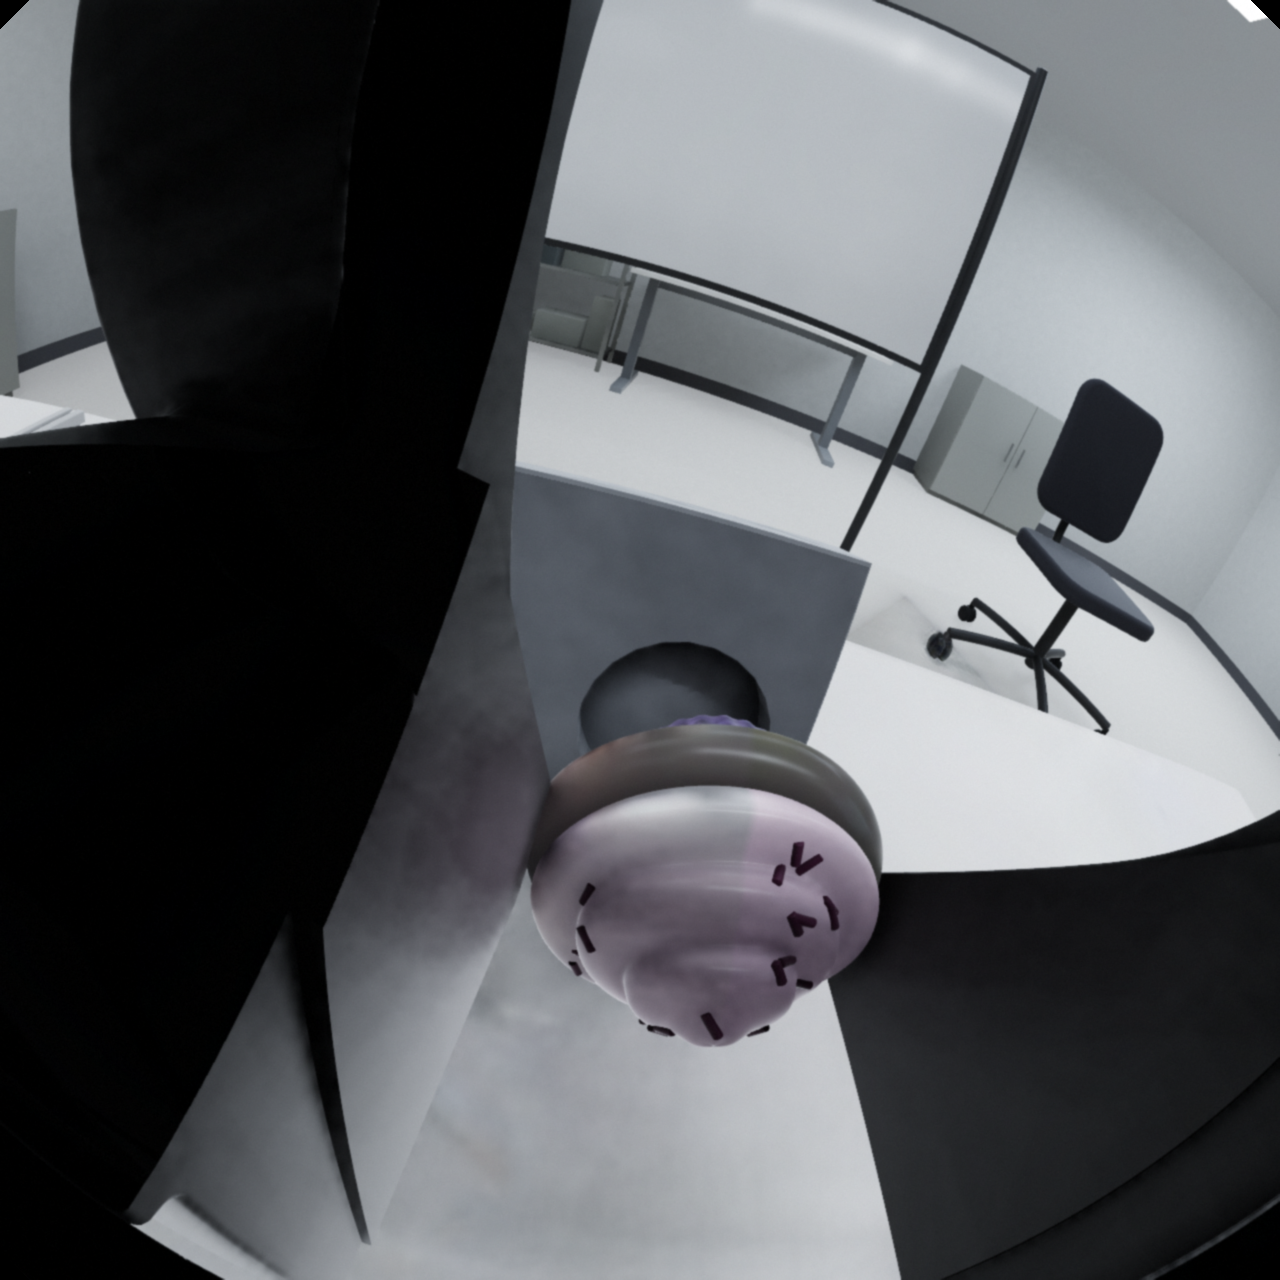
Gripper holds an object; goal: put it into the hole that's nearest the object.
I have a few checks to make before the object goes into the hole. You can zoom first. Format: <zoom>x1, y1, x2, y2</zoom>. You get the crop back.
<zoom>380, 440, 1000, 1060</zoom>
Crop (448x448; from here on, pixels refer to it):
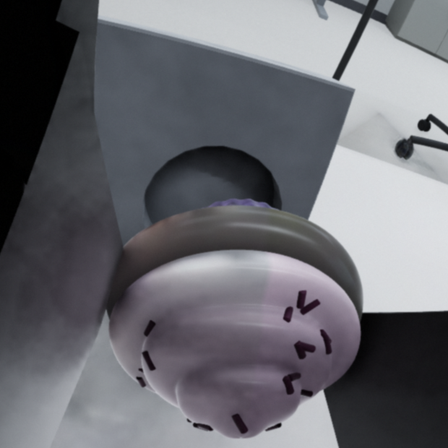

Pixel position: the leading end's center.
(237, 244)

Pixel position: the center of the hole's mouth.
(212, 213)

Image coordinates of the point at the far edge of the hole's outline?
(225, 270)

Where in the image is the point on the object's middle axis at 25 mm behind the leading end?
(239, 318)

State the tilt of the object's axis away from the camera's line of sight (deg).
38.7°

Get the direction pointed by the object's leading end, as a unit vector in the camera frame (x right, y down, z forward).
[0.07, -0.43, 0.90]

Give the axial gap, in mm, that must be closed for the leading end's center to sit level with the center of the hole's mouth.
20 mm

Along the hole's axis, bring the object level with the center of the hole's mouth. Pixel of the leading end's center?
(228, 210)

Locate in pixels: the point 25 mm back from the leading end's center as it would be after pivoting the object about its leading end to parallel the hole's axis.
(252, 306)

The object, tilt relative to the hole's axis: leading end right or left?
right

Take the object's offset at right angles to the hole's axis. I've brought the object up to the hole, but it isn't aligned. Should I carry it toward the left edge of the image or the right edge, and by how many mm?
The left edge, 5 mm

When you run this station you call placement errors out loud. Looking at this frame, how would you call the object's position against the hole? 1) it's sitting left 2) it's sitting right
2

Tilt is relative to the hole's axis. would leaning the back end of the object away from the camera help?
no

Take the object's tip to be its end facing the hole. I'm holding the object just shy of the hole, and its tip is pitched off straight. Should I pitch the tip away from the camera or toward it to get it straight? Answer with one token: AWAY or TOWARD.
AWAY
